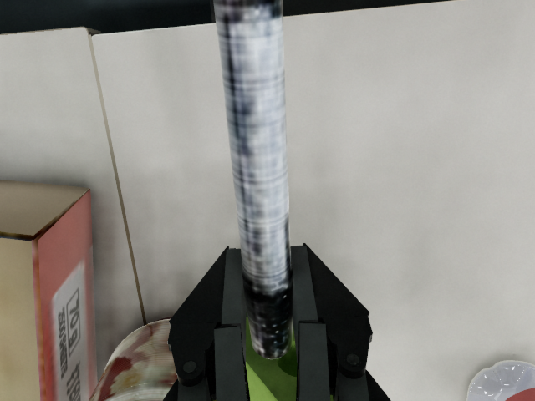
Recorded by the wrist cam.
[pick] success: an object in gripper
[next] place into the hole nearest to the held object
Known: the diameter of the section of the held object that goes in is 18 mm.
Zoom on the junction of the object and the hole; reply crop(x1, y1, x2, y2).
crop(190, 191, 400, 401)
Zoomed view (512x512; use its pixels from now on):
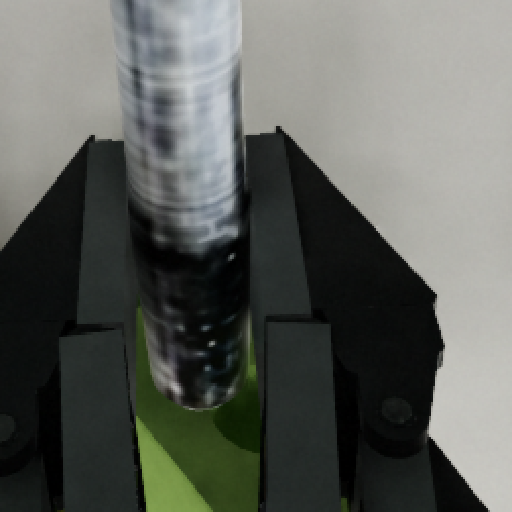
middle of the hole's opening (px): (261, 408)
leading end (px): (201, 378)
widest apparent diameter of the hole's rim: 107 px
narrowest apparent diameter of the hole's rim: 85 px
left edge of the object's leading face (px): (158, 373)
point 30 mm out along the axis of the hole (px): (286, 287)
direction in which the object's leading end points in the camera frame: [0.05, 0.84, 0.55]
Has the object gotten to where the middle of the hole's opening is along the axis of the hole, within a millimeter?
no
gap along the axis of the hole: 9.4 mm
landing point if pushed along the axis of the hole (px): (195, 413)
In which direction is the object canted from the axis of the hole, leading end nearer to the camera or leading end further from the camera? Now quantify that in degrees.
2 degrees further
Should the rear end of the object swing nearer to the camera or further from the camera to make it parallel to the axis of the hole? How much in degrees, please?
2 degrees further
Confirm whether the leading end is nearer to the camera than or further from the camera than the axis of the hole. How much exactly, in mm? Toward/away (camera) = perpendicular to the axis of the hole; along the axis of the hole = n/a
4.2 mm nearer
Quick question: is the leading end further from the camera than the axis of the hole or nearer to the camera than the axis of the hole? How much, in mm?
4.2 mm nearer
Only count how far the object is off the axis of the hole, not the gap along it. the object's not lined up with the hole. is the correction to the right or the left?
to the right
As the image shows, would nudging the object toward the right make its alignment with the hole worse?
No
